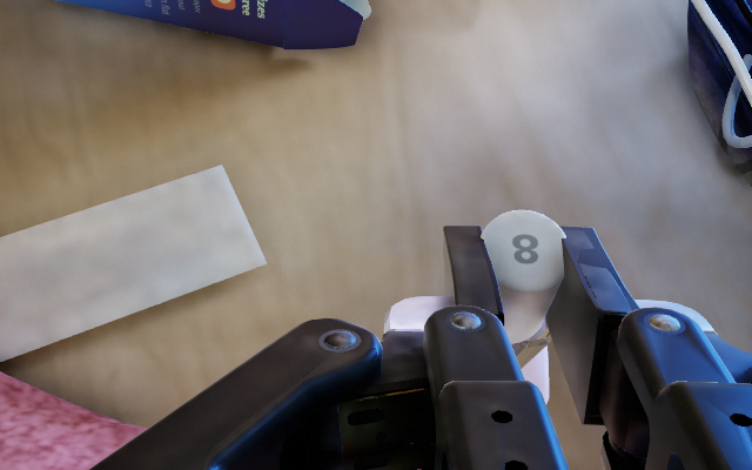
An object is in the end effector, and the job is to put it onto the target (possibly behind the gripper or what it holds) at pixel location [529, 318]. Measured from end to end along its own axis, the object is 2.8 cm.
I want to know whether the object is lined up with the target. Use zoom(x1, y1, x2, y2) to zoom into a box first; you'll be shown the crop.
zoom(400, 180, 640, 420)
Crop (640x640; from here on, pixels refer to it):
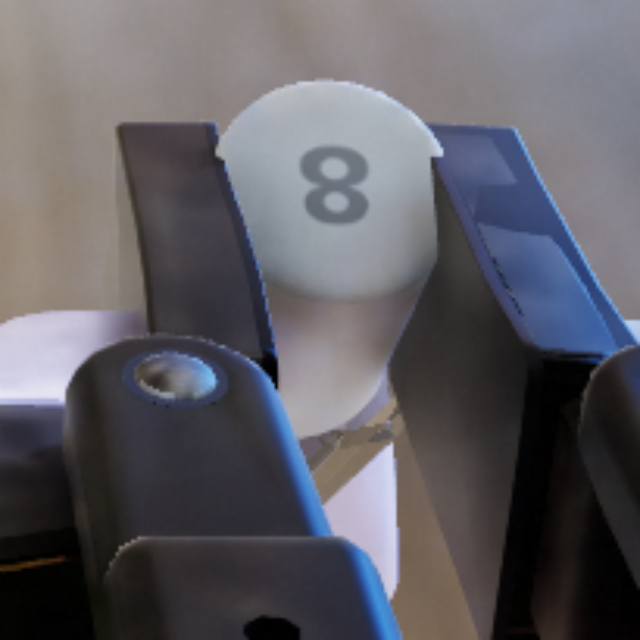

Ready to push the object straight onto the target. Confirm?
Not yet. Tilt the object's top 7 degrees to the right and 3 degrees toward the bottom of the picture, pivoting on its bottom. Shift the object 7 mm to the right. Then push it straight on.

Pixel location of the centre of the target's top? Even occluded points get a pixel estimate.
[345, 370]

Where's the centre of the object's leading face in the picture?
[278, 334]

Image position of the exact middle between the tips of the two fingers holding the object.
[304, 243]

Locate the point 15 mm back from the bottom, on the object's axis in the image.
[307, 258]

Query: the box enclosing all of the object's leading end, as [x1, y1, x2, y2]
[168, 233, 388, 439]

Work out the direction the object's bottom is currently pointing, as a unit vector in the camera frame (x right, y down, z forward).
[-0.01, 0.45, 0.89]

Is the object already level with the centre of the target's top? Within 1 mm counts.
No

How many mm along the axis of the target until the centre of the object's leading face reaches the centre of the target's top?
6 mm

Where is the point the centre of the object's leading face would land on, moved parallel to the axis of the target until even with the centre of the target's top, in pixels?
[258, 359]

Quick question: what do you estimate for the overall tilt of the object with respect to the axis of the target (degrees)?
8
